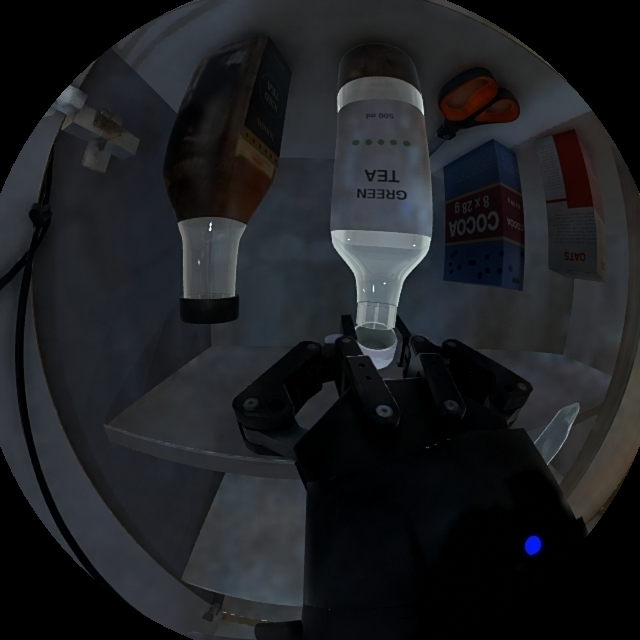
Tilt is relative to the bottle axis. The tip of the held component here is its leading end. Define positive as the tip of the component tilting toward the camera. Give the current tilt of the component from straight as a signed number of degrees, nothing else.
25

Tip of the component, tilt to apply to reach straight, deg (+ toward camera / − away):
-25°

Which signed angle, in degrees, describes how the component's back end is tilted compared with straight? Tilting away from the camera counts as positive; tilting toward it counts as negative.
+25°

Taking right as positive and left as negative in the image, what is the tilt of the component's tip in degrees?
2°
